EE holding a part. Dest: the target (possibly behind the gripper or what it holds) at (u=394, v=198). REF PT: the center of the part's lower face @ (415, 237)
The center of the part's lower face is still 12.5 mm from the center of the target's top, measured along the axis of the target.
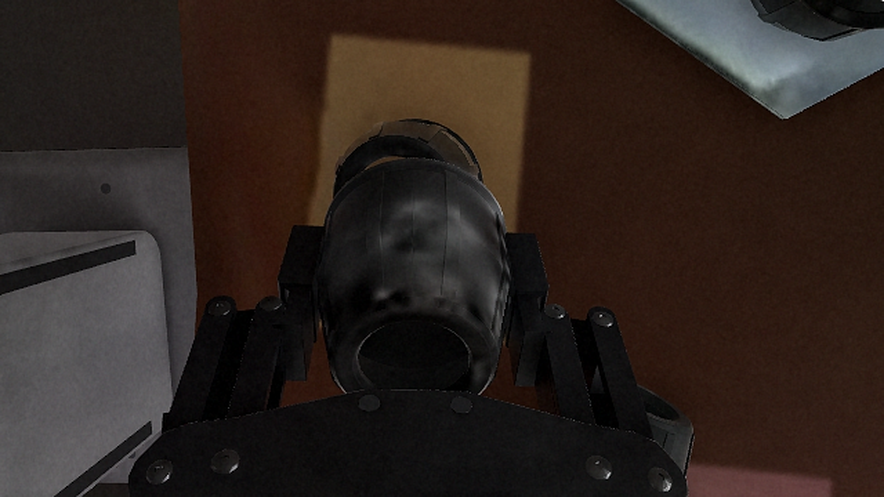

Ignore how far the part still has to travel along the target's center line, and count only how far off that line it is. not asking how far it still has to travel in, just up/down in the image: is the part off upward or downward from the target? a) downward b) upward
a
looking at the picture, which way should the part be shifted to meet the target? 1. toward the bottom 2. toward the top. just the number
2
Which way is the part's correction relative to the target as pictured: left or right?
Left
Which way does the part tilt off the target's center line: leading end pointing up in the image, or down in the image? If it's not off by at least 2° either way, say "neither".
Up
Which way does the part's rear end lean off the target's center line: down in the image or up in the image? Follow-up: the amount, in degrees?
27° down
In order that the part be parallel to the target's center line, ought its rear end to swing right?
No
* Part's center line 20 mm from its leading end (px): (414, 286)
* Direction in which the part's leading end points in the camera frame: [-0.02, -0.58, 0.81]
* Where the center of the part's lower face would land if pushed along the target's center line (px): (420, 231)
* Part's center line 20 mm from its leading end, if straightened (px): (404, 248)
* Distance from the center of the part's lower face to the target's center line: 12 mm
